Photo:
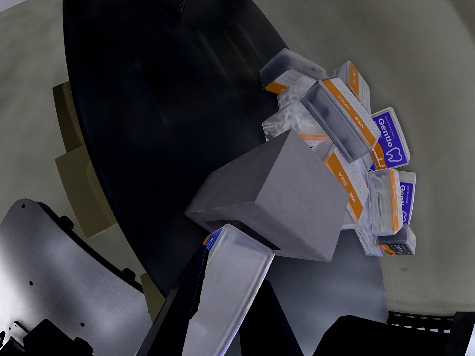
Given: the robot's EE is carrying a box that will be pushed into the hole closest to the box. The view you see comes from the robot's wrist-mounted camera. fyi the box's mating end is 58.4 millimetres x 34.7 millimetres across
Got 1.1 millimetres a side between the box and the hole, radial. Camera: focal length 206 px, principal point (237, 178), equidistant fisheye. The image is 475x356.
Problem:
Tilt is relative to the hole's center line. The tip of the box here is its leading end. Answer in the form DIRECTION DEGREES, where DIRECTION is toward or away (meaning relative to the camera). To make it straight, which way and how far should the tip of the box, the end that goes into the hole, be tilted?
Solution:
toward 4
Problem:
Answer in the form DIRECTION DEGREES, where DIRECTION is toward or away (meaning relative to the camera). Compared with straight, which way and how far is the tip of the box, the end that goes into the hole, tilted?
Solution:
away 4
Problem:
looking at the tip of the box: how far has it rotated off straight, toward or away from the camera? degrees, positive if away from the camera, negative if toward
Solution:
+4°
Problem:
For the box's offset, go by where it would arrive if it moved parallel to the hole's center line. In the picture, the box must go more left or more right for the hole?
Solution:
More left
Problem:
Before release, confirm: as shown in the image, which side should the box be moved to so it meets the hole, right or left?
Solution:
Left
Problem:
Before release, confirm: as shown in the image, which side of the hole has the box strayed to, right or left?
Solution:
Right
